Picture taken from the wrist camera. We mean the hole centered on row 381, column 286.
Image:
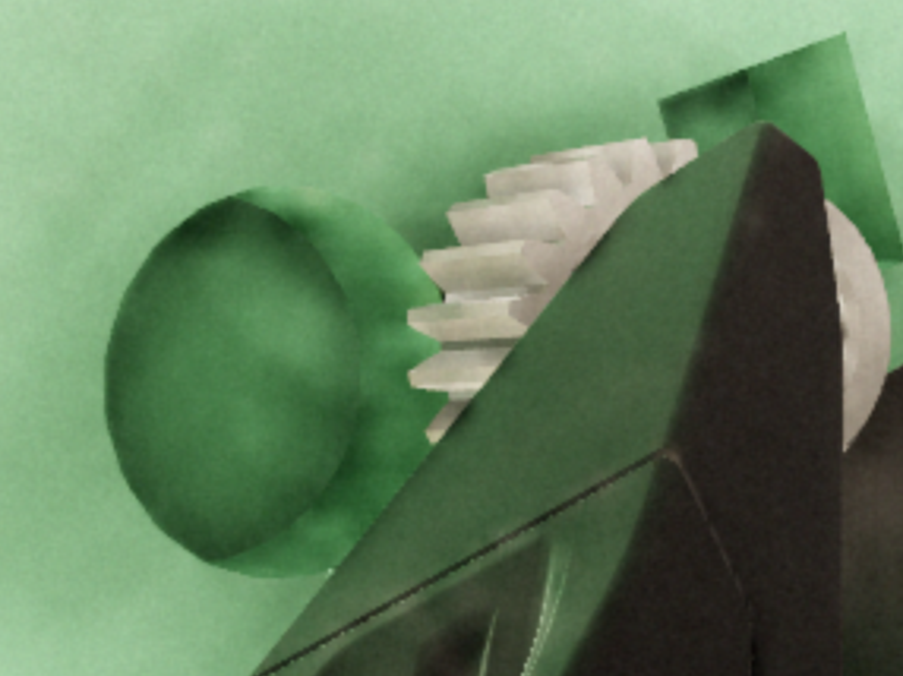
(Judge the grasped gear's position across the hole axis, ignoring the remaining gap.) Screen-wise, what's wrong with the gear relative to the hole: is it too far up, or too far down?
It's too far up on the screen.
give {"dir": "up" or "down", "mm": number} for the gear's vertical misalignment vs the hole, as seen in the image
{"dir": "up", "mm": 2.8}
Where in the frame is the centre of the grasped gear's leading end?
[567, 343]
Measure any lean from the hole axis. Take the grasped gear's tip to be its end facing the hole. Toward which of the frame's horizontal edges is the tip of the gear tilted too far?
Toward the bottom edge
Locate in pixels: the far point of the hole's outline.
[456, 386]
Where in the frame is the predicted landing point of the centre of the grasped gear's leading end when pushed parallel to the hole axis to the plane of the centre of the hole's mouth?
[488, 341]
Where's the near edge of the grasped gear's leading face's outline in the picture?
[406, 336]
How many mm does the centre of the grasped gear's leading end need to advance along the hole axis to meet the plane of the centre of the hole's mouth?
9.2 mm
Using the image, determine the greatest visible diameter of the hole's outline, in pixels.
393 px
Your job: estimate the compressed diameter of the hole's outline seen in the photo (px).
349 px
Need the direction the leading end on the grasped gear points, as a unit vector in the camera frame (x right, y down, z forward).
[-0.59, 0.09, 0.80]
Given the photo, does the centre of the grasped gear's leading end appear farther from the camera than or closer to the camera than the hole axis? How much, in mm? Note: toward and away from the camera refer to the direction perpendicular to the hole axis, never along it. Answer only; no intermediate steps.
farther, 14.0 mm
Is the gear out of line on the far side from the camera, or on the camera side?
On the far side from the camera, 14.0 mm.
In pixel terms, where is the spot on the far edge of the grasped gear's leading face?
[716, 349]
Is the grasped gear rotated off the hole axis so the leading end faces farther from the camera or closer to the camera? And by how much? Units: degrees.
closer, 3.0°
